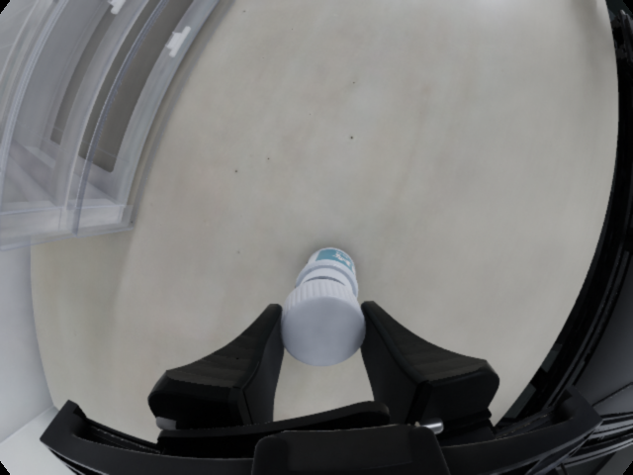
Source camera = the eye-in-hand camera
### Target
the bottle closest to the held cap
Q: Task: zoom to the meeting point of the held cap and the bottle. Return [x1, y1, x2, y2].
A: [260, 230, 400, 370]
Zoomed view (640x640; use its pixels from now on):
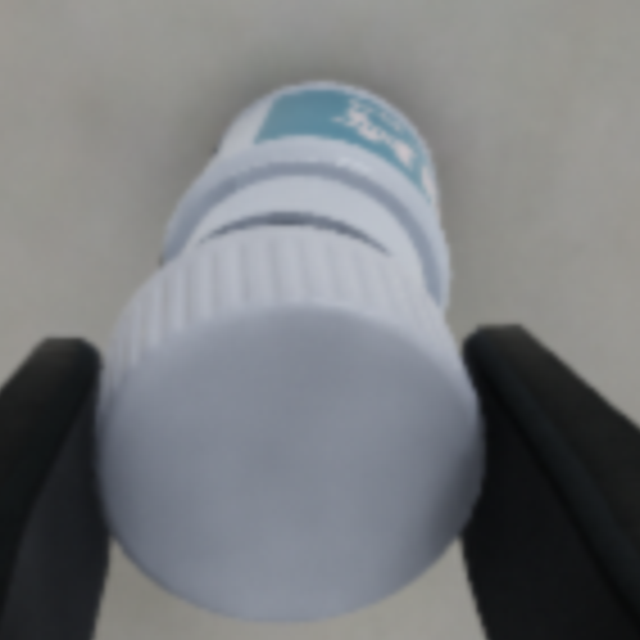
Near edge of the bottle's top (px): (318, 213)
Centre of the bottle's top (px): (289, 343)
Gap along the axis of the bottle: 12.8 mm
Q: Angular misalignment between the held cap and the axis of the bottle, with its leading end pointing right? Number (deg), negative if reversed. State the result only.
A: -9
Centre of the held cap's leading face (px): (279, 385)
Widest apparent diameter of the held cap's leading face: 351 px
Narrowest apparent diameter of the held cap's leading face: 304 px
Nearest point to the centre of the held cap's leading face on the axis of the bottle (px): (280, 388)
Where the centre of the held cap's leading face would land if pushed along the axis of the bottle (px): (289, 340)
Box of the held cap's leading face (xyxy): [103, 223, 453, 526]
